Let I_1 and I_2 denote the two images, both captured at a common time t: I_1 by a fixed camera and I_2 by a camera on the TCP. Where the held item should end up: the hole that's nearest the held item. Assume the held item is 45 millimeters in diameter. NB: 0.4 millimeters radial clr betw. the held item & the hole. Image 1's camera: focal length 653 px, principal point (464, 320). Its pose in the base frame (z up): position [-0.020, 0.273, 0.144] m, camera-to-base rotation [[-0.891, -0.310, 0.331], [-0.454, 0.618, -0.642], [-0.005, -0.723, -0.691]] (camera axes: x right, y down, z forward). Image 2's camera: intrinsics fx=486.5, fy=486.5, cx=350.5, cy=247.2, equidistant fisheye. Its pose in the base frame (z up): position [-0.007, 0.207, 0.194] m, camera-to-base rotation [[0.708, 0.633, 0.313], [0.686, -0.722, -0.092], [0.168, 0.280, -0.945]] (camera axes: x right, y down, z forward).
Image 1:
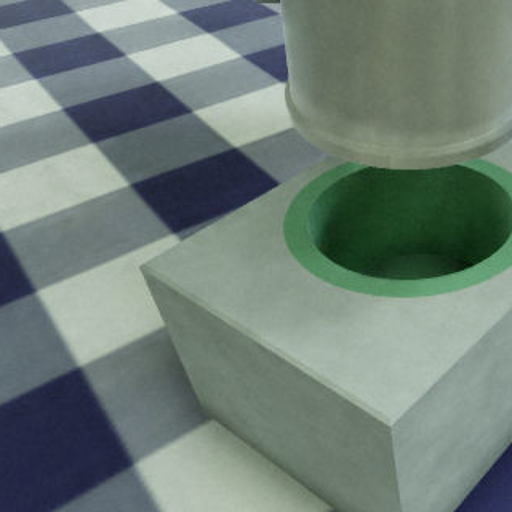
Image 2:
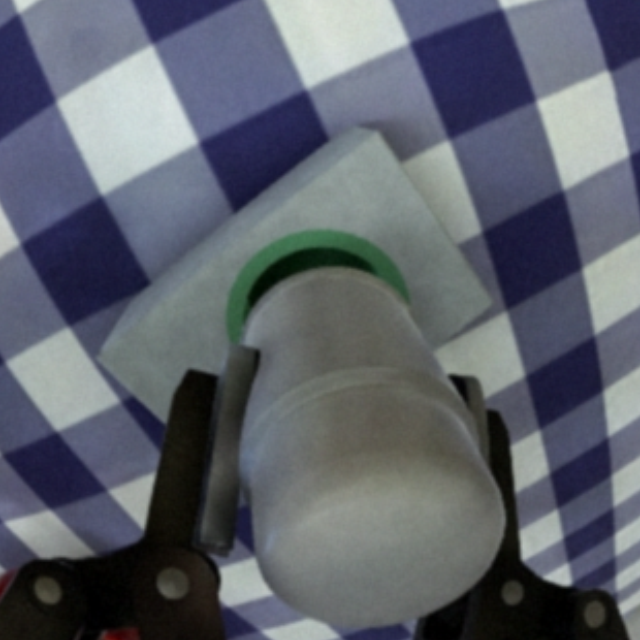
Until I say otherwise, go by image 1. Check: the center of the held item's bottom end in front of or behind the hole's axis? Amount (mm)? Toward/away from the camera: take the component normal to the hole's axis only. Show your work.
Image 1: leading end at (408, 99), hole at (412, 213)
Image 2: leading end at (331, 355), hole at (319, 320)
Let g be the gap along the axis, d the offset away from image 1's camera, and s the offset to the right in image 1
s ≈ 0.9 mm
In image 1 it looks 21.1 mm out along the axis: 0.83 g + 0.56 d = 21.1
In image 2 it looks 9.0 mm out along the axis: 0.43 g + 0.83 d - 0.36 s = 9.0
Solving: g = 27.4 mm, d = -3.0 mm
=> In front, 3.0 mm

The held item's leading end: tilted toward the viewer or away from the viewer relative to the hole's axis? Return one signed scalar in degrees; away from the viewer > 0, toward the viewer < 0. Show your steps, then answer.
Leading end at (408, 99)
10 mm back along its center line: (407, 47)
If it were straight, that would be at (405, 45)
The difference has a component of 1.8 px toward the viewer
At about 2.19 px/mm, that's 1.8 / 2.19 = 0.8 mm
Its tail end leans asin(0.8 / 10) = 5° that way, so its leading end points away from the viewer
=> 5

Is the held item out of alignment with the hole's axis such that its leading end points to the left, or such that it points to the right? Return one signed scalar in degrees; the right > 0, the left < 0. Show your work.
Leading end at (408, 99)
10 mm back along its center line: (407, 47)
If it were straight, that would be at (405, 45)
The difference has a component of 2.4 px to the right
At about 5.65 px/mm, that's 2.4 / 5.65 = 0.4 mm
Its tail end leans asin(0.4 / 10) = 2° that way, so its leading end points to the left
=> -2

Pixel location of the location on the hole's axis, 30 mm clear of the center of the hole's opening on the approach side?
(402, 80)

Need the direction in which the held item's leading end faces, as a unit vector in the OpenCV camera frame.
[-0.04, 0.66, 0.75]

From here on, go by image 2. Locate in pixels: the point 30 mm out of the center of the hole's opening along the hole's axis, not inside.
(333, 371)

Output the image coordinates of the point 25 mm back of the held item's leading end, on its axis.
(344, 405)

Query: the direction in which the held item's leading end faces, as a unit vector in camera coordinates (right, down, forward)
[-0.14, -0.19, 0.97]

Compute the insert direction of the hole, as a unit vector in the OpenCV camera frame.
[-0.17, -0.28, 0.95]

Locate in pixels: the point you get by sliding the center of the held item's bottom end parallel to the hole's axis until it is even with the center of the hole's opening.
(318, 310)

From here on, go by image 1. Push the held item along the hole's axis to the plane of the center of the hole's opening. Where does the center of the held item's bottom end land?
(416, 221)
